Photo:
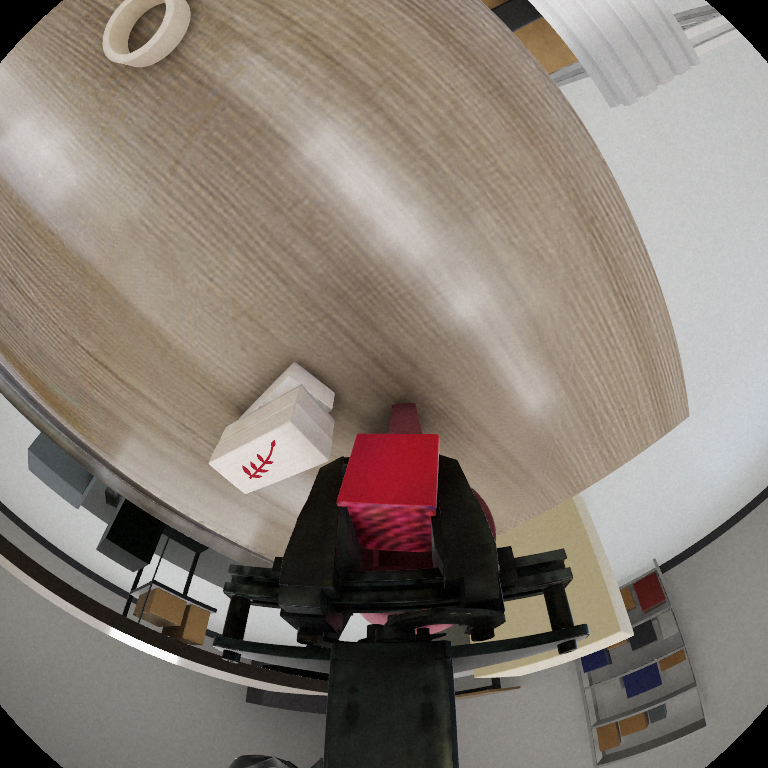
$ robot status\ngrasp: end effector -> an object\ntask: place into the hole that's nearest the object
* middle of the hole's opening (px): (410,531)
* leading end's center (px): (399,516)
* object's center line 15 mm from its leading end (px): (395,492)
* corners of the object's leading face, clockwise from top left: (368,484), (439,486), (436,553), (353,548)
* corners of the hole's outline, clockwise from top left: (374,503), (443,498), (451,561), (372,566)
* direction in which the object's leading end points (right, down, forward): [0.11, 0.83, 0.55]
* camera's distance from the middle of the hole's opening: 14.1 cm
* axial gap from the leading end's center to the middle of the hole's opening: 1.3 cm
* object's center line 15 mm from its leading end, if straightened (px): (395,492)
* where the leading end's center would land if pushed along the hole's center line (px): (401,533)

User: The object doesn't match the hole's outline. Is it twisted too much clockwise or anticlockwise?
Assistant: clockwise

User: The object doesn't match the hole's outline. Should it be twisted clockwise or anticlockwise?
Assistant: anticlockwise

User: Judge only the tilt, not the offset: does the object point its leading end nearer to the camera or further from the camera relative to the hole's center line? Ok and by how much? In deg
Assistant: 1 degree nearer

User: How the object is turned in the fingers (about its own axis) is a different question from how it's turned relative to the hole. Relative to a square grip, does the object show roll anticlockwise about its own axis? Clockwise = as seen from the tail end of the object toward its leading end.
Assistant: no

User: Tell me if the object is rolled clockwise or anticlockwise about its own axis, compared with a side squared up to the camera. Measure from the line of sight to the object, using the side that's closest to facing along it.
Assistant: clockwise
